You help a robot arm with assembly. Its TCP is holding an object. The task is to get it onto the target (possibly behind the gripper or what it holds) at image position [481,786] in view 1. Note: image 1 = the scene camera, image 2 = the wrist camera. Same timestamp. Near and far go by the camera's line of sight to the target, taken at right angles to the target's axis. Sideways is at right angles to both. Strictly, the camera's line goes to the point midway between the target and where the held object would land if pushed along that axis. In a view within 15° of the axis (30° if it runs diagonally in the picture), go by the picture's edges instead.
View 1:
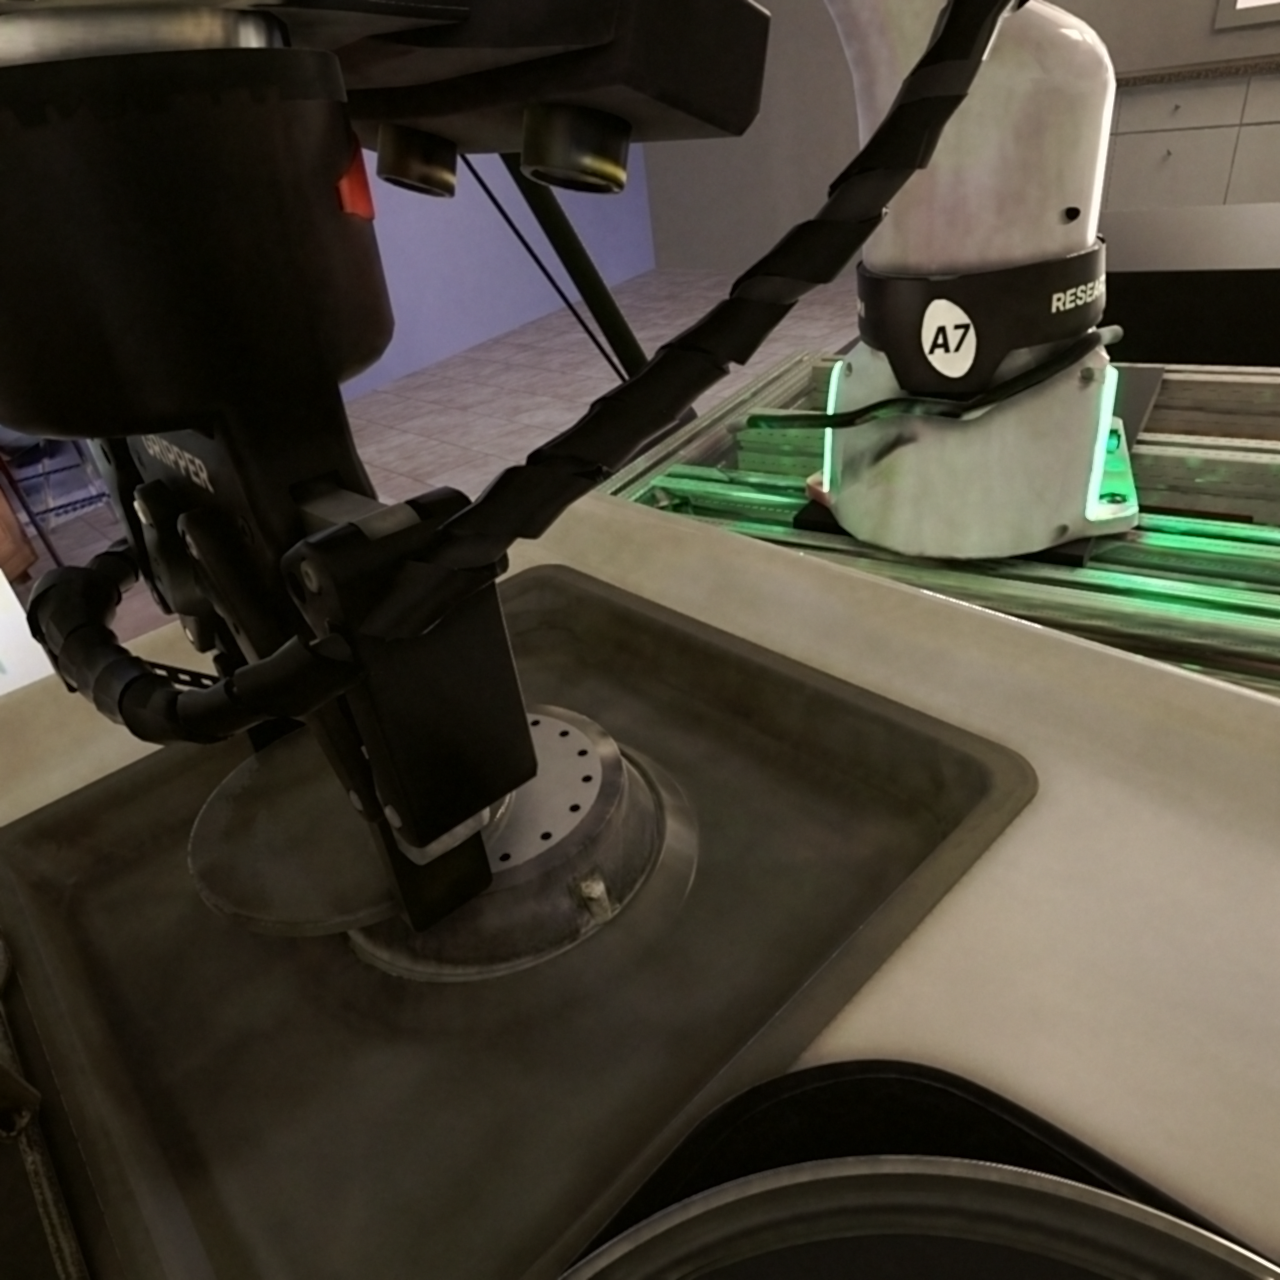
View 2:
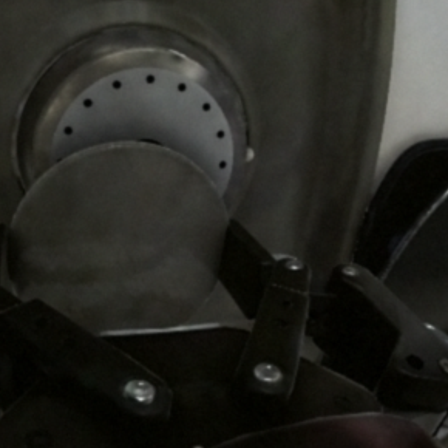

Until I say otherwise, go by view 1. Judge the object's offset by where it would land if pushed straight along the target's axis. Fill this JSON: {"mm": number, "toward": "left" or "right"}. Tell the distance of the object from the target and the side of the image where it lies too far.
{"mm": 31.7, "toward": "left"}
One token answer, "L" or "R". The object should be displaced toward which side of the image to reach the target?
R
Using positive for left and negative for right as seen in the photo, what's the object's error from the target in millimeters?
+31.7 mm
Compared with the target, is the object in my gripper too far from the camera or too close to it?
It's too close to the camera.
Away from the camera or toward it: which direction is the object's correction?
Away from the camera.
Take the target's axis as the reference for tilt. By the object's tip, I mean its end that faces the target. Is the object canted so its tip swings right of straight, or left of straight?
Left
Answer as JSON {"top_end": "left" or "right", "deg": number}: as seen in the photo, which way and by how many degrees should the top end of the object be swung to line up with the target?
{"top_end": "left", "deg": 1.9}
